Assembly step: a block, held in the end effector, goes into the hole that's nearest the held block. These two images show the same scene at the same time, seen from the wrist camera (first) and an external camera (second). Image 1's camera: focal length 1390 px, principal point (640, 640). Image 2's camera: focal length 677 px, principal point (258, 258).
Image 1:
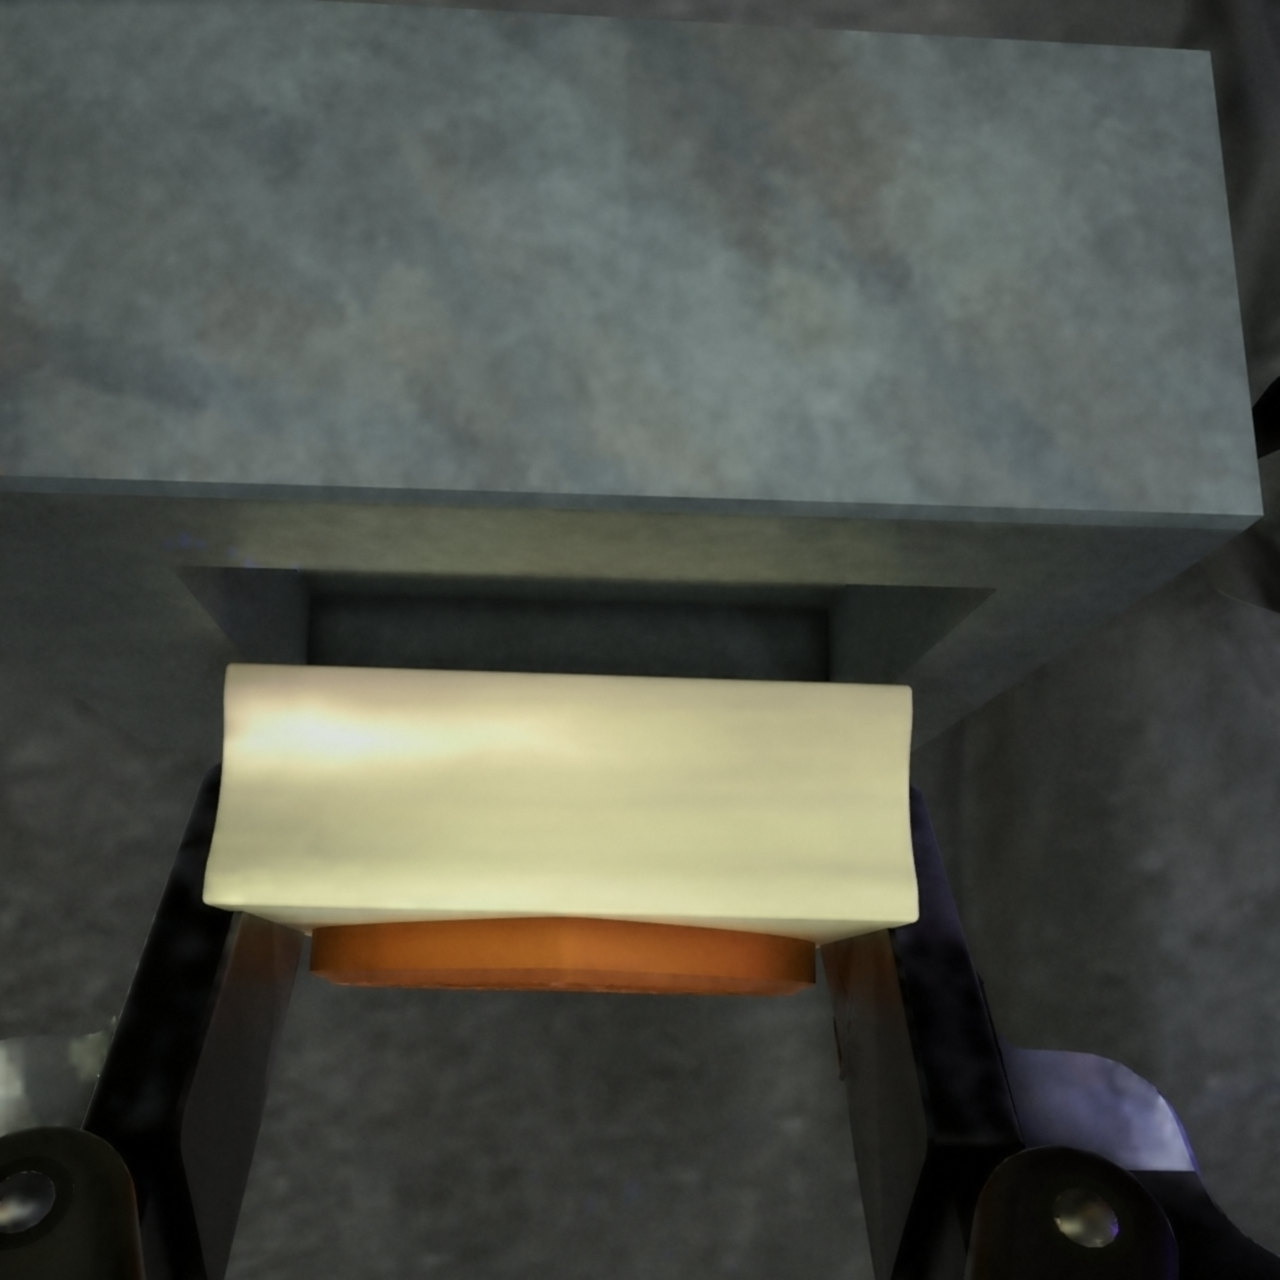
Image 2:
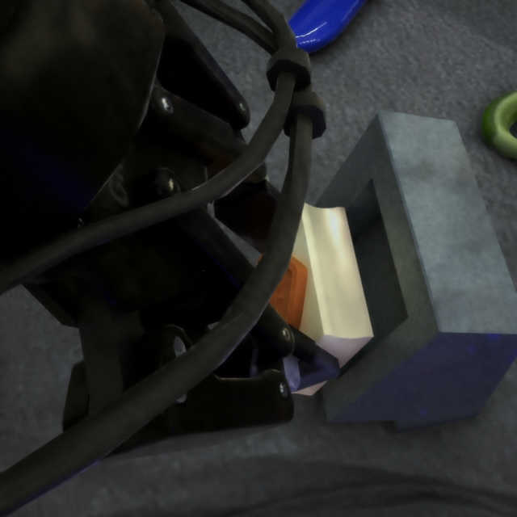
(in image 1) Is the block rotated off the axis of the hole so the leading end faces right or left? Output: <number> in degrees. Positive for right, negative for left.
1
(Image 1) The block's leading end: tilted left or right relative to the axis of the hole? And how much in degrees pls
right, 1°
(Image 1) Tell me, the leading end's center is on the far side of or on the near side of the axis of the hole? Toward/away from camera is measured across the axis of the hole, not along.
far side
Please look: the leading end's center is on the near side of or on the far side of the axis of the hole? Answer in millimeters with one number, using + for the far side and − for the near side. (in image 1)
16.7
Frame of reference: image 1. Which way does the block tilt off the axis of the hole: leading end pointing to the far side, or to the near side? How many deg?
0°
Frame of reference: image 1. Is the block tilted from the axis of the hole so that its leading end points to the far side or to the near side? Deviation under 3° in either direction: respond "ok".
ok
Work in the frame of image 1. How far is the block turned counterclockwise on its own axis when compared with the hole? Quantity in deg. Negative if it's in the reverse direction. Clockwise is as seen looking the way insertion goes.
1
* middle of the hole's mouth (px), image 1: (579, 672)
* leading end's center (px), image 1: (571, 738)
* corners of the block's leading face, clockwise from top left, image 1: (225, 660), (913, 683), (802, 789), (335, 775)
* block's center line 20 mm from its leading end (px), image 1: (563, 960)
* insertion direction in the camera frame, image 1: [0.01, -0.97, 0.25]
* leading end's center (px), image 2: (328, 303)
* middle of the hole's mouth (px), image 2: (353, 282)
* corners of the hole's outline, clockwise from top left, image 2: (371, 177), (408, 317), (336, 380), (312, 256)
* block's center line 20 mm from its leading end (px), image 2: (277, 300)
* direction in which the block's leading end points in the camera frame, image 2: [0.94, 0.08, 0.34]
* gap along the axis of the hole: 2.3 mm
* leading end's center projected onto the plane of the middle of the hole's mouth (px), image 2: (333, 304)
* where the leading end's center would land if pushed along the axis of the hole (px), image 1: (571, 714)
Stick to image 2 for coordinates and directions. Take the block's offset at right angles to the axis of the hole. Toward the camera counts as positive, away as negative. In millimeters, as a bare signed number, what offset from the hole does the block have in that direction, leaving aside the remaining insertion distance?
-14.7
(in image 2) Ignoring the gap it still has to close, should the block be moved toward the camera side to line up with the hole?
Yes
